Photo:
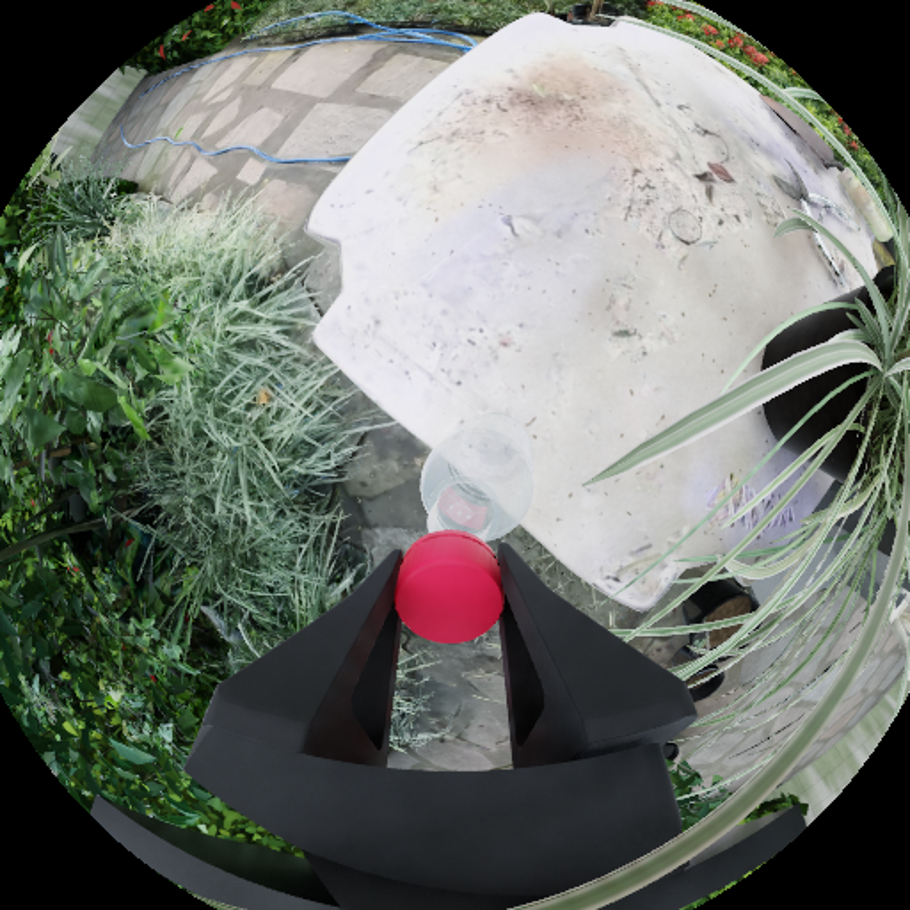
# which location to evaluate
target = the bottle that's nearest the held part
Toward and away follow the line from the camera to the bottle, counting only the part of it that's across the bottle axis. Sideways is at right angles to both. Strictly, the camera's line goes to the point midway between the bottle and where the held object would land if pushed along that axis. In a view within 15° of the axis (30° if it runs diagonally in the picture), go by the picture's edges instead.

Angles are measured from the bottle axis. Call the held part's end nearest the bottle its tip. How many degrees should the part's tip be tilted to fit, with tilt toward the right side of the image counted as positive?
10°

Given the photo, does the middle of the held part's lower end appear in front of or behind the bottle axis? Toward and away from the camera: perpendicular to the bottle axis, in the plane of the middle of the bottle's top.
Behind

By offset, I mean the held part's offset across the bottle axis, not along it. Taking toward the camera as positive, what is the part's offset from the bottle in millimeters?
-2.9 mm
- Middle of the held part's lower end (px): (450, 573)
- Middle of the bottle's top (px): (457, 525)
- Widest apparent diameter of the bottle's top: 63 px
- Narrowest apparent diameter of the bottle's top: 56 px
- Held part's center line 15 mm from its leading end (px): (449, 600)
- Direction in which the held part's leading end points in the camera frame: [0.00, -0.21, 0.98]
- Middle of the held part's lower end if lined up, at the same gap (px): (439, 560)
